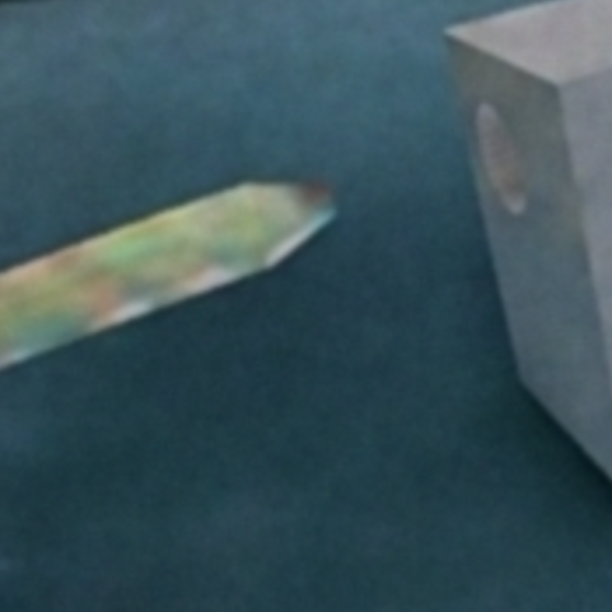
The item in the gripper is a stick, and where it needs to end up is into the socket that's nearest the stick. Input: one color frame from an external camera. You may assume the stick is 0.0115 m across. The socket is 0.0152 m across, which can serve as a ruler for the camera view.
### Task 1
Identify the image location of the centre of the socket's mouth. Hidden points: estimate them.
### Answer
(500, 159)

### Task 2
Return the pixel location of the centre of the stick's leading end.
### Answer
(332, 198)

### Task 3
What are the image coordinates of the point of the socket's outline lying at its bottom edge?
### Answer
(517, 214)

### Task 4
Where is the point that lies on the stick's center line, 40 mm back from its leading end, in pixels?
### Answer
(57, 299)

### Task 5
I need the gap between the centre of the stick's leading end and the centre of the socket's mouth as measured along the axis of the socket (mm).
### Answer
21.1 mm

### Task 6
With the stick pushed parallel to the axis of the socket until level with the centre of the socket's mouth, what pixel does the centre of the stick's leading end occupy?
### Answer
(474, 152)

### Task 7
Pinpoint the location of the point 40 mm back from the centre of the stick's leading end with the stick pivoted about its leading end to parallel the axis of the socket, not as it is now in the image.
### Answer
(54, 293)

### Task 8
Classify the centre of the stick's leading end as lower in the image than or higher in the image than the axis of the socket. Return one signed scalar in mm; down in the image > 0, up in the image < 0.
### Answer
-1.9

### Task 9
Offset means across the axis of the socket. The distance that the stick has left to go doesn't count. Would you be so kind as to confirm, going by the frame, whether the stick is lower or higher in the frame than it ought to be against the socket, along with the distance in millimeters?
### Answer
Higher, 1.9 mm

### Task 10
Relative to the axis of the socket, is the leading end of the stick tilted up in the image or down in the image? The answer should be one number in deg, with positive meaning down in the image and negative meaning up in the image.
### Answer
-1

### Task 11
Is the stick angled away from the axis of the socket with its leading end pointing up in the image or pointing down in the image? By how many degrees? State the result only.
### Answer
up, 1°

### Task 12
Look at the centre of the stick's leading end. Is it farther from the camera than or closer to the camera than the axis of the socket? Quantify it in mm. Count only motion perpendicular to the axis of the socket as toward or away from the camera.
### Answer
farther, 10.9 mm

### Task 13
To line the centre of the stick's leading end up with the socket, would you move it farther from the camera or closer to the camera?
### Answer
closer
